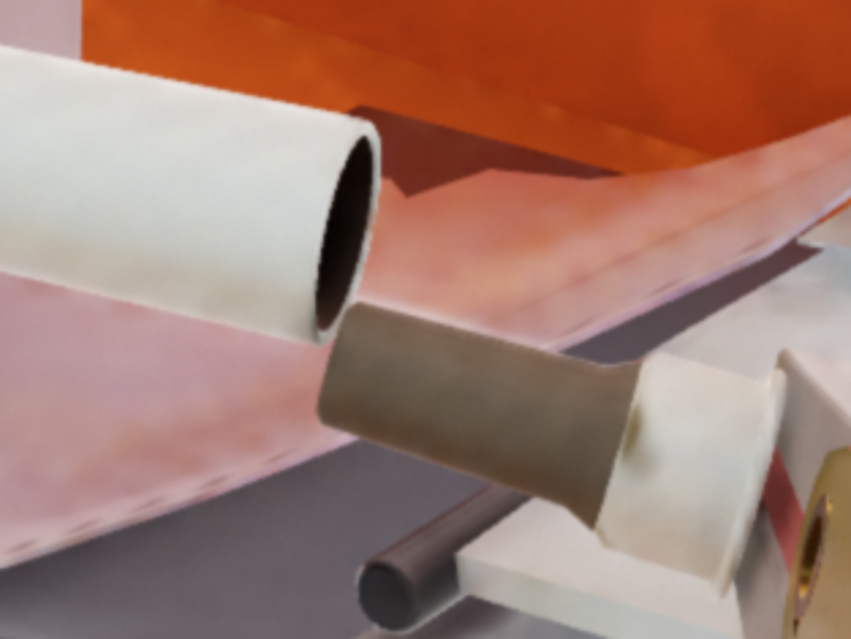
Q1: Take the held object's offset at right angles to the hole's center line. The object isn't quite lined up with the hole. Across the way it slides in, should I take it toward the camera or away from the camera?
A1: away

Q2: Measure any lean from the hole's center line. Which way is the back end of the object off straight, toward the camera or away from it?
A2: Away from the camera, by 9°.

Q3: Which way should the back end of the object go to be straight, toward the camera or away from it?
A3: Toward the camera, by 9°.

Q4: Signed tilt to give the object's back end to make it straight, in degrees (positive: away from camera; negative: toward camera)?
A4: -9°

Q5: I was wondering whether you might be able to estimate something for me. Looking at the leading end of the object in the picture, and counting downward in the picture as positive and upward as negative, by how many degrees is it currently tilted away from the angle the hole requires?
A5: -4°

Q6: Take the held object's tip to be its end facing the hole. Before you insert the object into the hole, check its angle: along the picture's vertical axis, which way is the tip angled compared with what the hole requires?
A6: Up

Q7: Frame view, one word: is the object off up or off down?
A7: down

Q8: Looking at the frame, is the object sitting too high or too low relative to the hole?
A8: Too low

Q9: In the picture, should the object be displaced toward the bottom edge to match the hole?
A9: No
